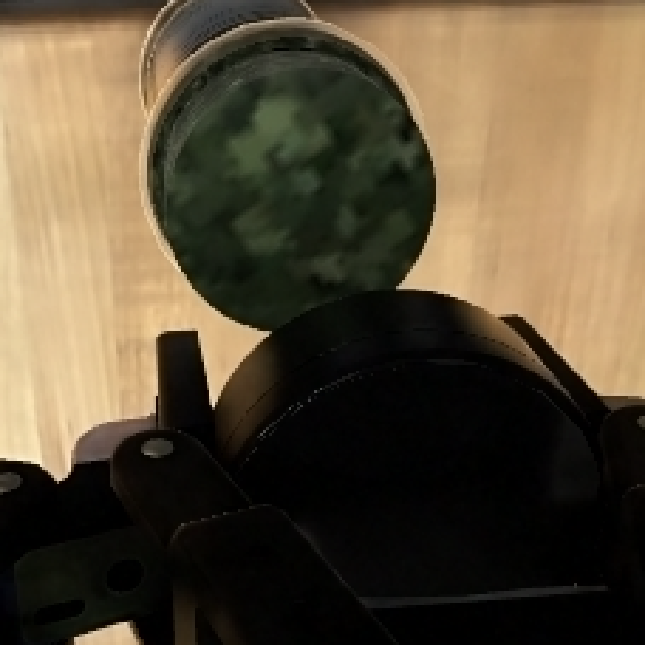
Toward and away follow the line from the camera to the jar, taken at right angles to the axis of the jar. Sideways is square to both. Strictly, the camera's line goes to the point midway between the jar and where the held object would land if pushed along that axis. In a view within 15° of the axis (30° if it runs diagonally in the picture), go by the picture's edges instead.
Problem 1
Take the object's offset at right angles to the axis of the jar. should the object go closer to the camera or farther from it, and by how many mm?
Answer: closer to the camera, 28.1 mm
